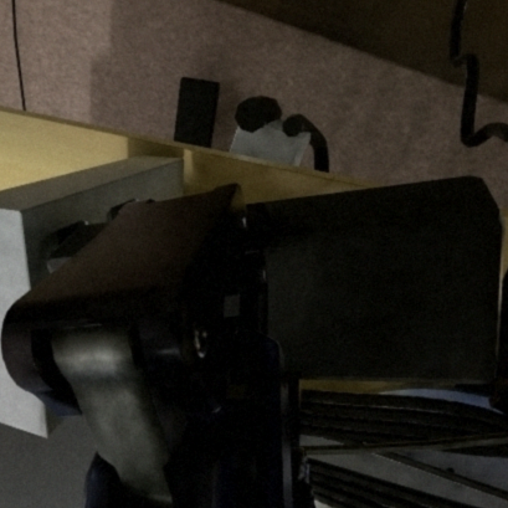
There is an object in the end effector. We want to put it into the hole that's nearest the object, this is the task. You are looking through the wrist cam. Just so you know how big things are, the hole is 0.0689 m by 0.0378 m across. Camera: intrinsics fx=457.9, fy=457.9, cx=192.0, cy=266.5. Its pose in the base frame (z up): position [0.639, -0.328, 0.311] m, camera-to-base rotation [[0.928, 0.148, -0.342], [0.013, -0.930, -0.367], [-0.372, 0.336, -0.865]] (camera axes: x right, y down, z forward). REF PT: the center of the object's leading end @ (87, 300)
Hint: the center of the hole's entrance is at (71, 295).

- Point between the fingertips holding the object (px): (254, 291)
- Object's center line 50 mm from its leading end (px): (185, 295)
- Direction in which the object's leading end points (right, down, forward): [-0.92, 0.07, 0.40]
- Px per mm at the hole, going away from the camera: 1.2
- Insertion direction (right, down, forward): [-0.93, -0.15, 0.34]
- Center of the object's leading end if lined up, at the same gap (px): (92, 300)
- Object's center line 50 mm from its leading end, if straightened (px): (186, 320)
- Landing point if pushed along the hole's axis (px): (65, 295)
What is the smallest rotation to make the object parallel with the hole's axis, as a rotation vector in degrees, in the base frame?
[0, -1, -13]
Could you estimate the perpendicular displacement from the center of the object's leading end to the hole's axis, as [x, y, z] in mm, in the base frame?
[0.0, -1.9, -4.4]
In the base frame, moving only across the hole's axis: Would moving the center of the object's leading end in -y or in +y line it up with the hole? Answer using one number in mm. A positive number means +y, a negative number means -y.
-1.9
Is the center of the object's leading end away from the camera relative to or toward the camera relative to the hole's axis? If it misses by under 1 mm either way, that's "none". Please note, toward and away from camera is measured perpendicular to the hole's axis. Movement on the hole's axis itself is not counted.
Toward
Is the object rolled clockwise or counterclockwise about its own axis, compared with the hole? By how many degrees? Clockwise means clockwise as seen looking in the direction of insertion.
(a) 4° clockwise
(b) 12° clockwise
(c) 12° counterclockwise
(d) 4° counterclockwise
c
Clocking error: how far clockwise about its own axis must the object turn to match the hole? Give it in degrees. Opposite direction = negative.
+12
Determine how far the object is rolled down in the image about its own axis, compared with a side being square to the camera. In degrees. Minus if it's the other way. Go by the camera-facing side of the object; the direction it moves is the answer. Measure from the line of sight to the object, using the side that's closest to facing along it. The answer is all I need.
+33
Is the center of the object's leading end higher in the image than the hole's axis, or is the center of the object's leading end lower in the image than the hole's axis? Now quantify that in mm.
Lower, 0.6 mm
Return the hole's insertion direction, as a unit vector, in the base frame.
[-1.00, 0.00, 0.00]
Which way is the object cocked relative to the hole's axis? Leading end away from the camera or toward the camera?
Away
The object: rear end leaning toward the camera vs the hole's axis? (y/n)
Yes
